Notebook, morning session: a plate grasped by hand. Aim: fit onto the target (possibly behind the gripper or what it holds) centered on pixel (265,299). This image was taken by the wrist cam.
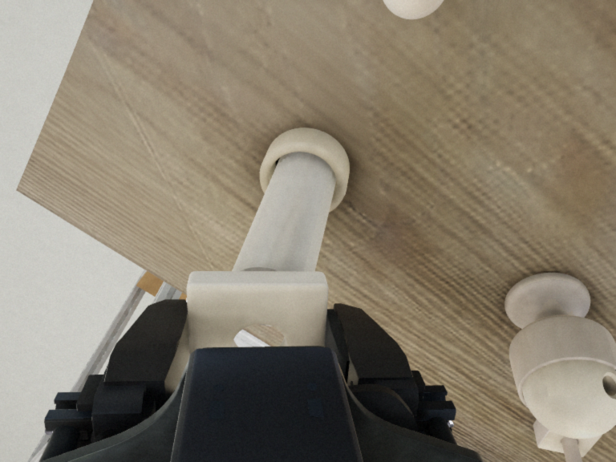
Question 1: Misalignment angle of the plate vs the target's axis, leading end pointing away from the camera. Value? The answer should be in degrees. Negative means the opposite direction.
19
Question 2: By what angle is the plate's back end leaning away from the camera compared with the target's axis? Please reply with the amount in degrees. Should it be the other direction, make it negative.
-19
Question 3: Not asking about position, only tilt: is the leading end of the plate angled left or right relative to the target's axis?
Left
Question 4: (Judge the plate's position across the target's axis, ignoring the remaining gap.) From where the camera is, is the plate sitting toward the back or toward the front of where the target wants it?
back
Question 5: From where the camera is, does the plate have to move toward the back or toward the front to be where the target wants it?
front
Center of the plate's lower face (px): x=257, y=330
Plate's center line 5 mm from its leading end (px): x=257, y=339
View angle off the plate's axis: 33°
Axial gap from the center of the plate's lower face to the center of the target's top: 12.7 mm
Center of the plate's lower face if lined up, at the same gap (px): x=257, y=326
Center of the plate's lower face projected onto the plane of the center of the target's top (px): x=265, y=303
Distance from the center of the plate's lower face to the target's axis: 2.2 mm
